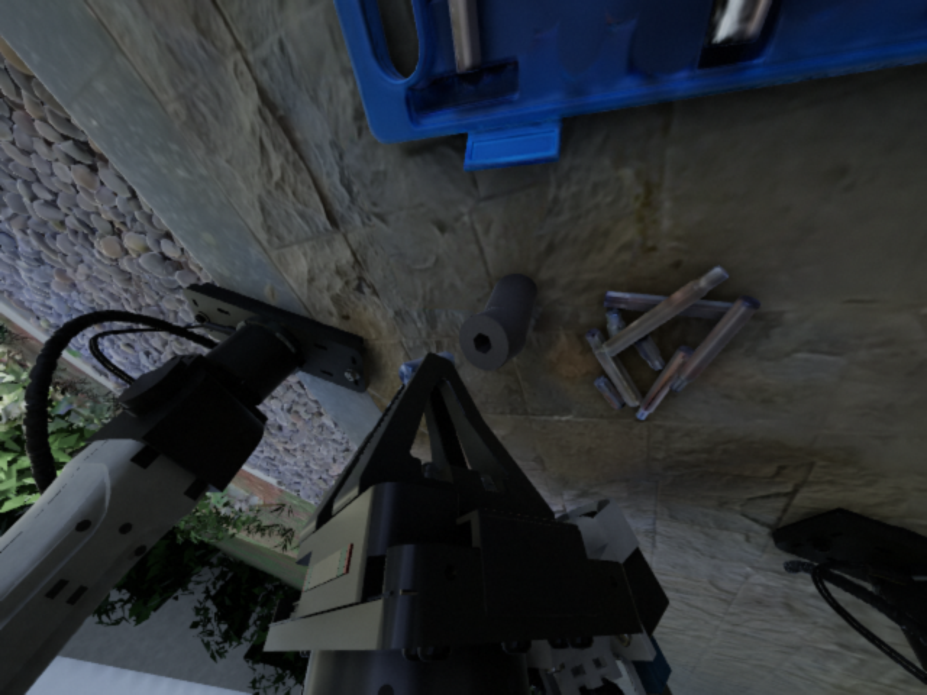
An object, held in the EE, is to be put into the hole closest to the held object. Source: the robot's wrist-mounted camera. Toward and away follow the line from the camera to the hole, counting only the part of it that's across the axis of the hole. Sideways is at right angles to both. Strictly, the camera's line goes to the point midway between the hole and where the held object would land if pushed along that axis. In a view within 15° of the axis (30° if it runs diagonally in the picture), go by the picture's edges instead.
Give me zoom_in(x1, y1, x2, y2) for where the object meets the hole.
zoom_in(380, 290, 530, 440)
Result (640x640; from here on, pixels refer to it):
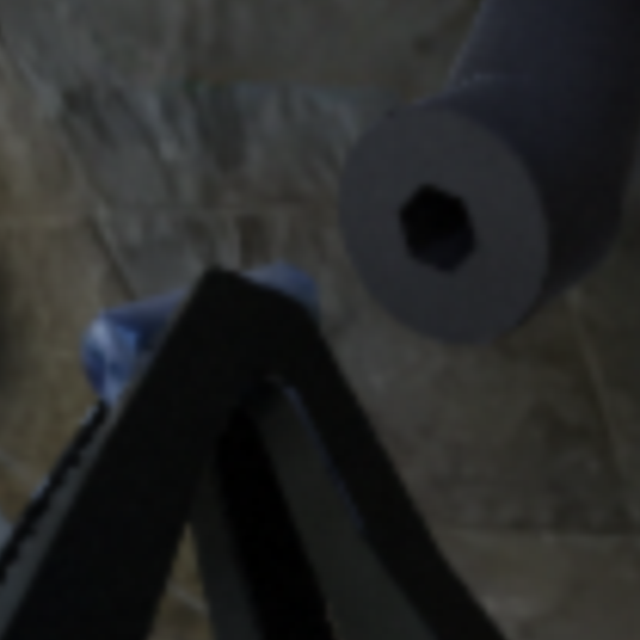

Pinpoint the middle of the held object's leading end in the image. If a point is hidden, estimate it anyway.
x=293, y=303

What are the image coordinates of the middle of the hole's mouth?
x=437, y=229

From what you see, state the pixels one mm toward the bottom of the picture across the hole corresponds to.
7.7

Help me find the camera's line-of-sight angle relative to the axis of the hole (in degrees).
38

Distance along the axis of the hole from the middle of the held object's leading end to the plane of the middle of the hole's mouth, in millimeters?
19 mm

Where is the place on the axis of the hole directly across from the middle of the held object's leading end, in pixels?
x=349, y=277

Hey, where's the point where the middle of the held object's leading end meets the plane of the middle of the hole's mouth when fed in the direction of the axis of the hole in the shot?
x=381, y=255

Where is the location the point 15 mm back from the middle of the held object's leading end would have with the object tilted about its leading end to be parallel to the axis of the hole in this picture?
x=212, y=347

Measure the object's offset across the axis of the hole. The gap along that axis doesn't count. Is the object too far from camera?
Yes

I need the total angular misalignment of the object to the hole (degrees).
8

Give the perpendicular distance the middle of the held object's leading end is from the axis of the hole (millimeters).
10
